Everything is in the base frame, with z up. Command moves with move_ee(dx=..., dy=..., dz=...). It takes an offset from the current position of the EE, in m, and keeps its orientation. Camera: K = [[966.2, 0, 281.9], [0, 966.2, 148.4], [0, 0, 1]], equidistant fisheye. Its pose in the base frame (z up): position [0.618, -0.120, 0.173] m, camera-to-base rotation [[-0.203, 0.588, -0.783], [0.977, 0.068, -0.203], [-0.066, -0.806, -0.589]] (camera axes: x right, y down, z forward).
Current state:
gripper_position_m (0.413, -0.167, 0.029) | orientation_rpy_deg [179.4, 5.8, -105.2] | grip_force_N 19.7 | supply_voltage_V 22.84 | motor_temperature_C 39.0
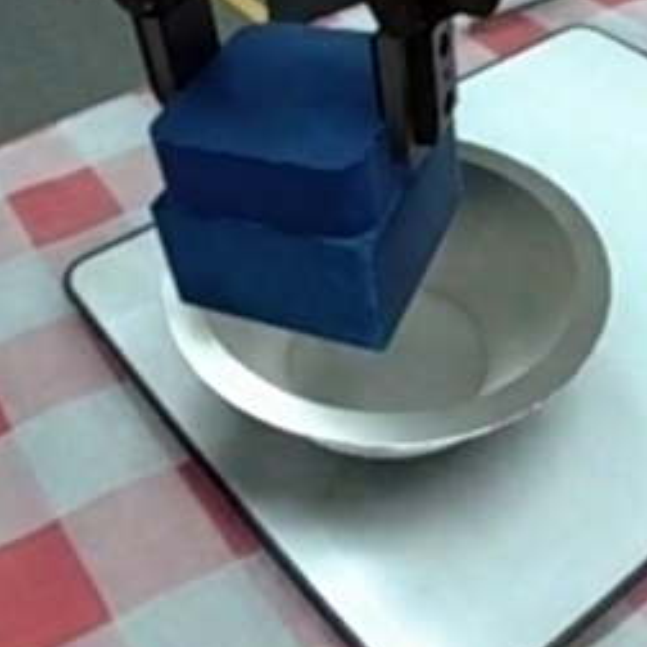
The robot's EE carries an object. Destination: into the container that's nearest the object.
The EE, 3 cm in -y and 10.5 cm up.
move_ee(dx=0.000, dy=-0.030, dz=0.105)
